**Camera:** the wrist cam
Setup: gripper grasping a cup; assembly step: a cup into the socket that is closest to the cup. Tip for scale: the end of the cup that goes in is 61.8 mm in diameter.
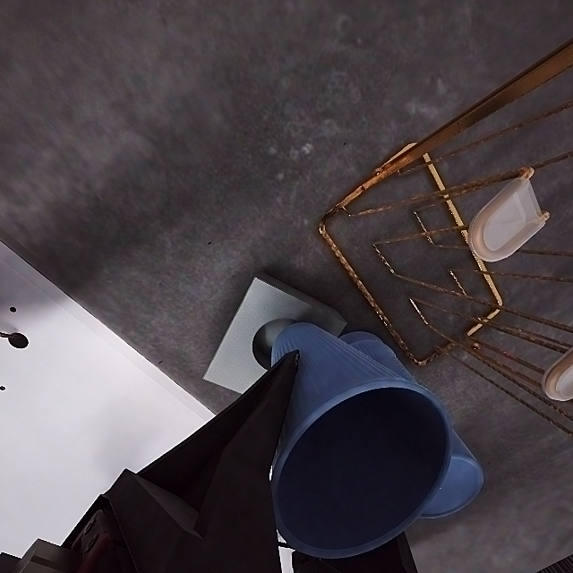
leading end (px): [300, 349]
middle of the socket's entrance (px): [283, 346]
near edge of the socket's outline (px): [278, 318]
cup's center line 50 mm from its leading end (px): [319, 383]
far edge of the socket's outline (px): [287, 373]
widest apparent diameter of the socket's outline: 62 px
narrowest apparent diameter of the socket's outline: 55 px
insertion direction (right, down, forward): [-0.06, -0.23, 0.97]
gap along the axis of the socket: 8 mm
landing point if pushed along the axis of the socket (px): [299, 345]
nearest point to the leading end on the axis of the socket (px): [283, 351]
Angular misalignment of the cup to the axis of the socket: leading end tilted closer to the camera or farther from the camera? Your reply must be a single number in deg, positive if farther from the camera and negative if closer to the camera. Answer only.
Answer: 4
